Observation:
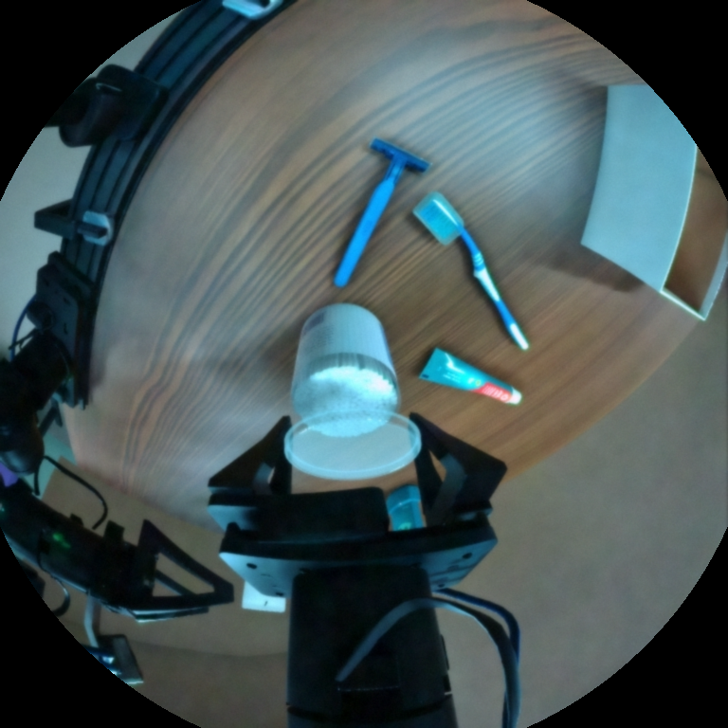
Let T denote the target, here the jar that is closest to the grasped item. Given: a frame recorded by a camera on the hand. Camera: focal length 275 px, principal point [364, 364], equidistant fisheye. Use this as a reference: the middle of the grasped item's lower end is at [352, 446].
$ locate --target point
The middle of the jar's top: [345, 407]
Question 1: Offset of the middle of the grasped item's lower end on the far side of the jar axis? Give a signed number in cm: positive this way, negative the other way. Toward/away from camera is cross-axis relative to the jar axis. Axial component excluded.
0.02
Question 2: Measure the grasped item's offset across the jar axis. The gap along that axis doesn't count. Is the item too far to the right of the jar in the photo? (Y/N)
Y
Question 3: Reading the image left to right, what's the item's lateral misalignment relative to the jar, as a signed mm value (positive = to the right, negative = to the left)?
+2.9 mm
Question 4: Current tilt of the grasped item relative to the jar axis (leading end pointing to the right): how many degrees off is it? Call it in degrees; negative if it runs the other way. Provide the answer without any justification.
1
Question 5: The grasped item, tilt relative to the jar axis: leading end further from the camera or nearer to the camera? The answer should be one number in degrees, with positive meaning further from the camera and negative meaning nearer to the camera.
-6
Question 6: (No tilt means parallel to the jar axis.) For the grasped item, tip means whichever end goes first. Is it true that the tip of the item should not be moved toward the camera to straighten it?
Yes
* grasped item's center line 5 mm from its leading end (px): [353, 454]
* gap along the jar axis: 3.21 cm
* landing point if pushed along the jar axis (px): [350, 407]
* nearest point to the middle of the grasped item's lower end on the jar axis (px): [347, 446]
